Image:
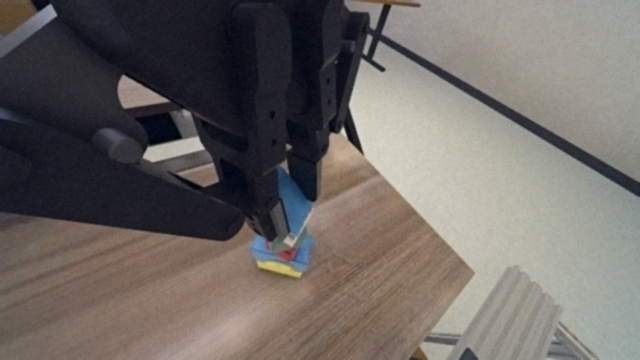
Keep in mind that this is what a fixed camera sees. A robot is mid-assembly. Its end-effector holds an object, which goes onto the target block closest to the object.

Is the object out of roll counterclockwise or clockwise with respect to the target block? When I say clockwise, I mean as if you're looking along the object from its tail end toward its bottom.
Counterclockwise

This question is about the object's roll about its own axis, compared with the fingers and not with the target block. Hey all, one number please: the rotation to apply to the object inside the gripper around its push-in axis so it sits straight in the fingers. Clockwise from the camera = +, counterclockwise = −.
13°

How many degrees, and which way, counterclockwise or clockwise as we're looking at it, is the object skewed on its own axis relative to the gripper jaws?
13 degrees counterclockwise

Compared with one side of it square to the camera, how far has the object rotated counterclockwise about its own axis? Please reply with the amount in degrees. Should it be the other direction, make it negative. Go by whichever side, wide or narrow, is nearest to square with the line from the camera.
-22
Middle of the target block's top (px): (287, 213)
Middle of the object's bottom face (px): (287, 211)
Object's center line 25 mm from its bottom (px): (289, 193)
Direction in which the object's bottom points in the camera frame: [-0.17, 0.60, 0.78]
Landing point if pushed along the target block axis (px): (287, 213)
